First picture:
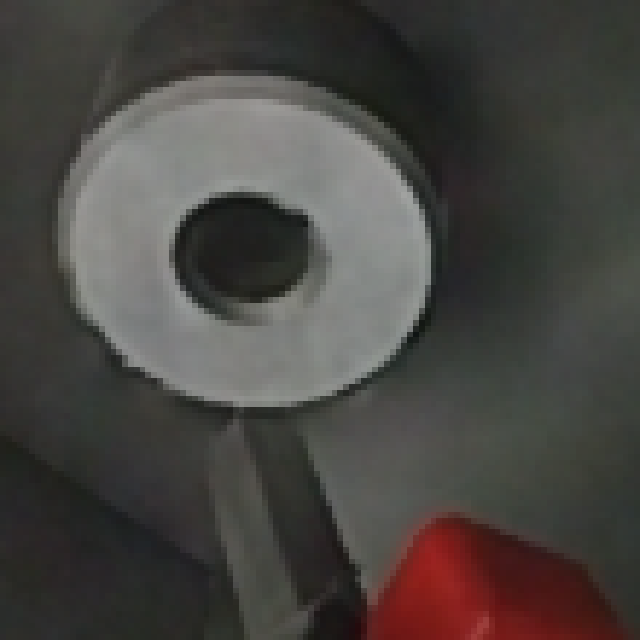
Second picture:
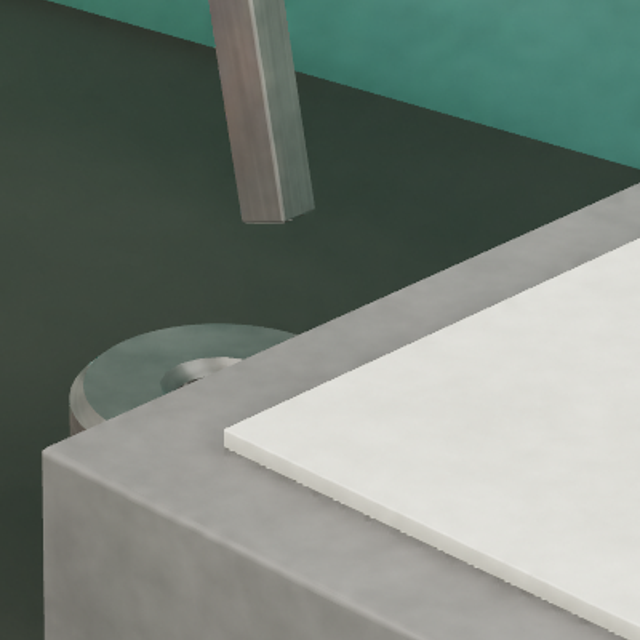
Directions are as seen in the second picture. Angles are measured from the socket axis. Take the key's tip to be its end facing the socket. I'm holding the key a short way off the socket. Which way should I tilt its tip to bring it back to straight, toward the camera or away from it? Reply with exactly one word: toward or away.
away
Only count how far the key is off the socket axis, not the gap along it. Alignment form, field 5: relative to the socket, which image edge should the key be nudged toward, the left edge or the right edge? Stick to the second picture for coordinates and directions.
Left edge
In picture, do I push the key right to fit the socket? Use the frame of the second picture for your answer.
No
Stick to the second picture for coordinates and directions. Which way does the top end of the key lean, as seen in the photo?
Left
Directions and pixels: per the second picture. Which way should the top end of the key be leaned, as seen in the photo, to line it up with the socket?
Right
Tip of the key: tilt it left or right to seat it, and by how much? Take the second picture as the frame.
Left by 9°
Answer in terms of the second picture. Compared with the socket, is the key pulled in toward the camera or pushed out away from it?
Pushed out
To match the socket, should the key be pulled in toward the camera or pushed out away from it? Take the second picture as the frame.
Pulled in
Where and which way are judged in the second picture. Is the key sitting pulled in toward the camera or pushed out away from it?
Pushed out away from the camera, 2 mm.
